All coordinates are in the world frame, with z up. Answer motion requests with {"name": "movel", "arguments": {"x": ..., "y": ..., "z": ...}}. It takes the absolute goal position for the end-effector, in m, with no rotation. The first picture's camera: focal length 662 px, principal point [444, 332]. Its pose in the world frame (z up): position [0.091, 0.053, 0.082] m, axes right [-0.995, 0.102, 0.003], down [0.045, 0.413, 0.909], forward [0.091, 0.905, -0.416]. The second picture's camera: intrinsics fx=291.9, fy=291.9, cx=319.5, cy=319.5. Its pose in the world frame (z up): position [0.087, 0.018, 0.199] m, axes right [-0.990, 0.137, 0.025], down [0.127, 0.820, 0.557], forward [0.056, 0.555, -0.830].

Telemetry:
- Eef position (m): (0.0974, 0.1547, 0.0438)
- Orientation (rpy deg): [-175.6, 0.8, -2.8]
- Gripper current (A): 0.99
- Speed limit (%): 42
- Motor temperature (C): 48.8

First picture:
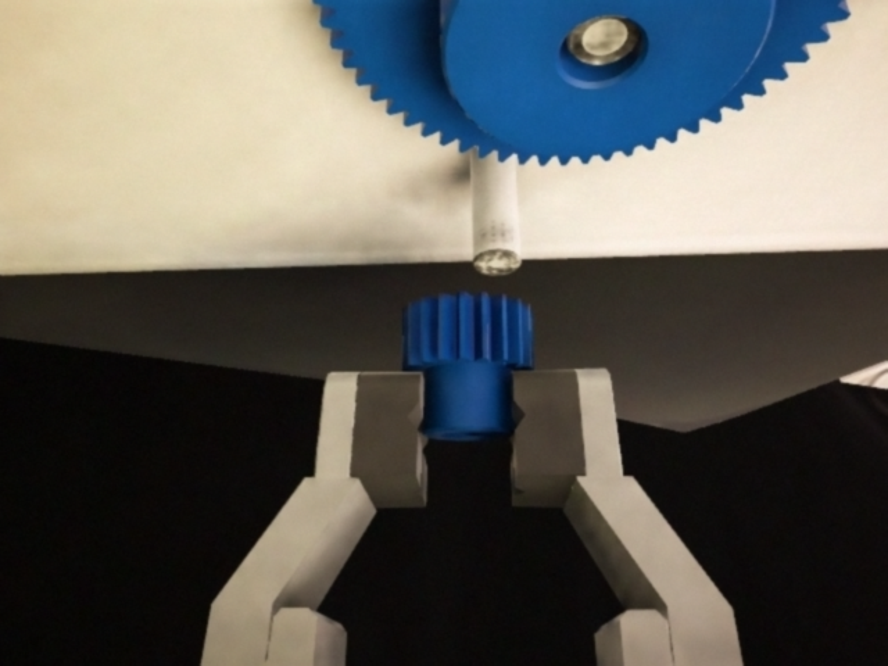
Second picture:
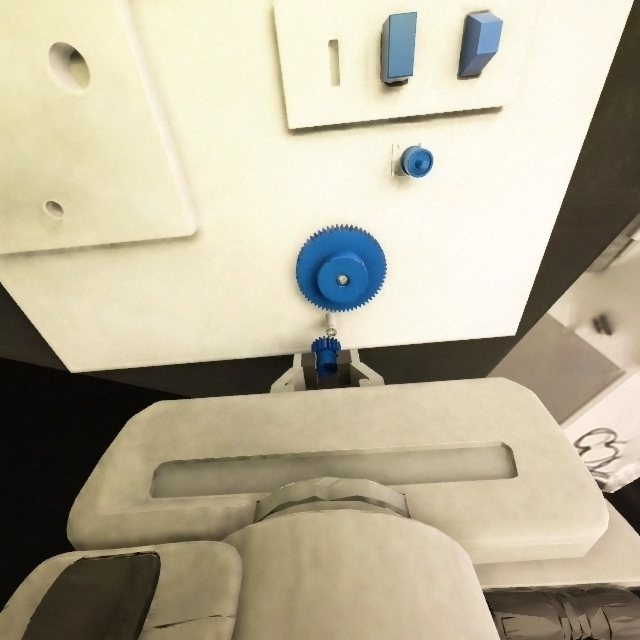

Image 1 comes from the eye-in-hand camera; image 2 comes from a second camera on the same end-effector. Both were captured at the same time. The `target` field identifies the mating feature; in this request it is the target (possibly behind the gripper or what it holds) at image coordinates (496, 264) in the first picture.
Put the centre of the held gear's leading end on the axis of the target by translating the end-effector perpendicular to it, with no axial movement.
{"name": "movel", "arguments": {"x": 0.0920, "y": 0.1460, "z": 0.0438}}
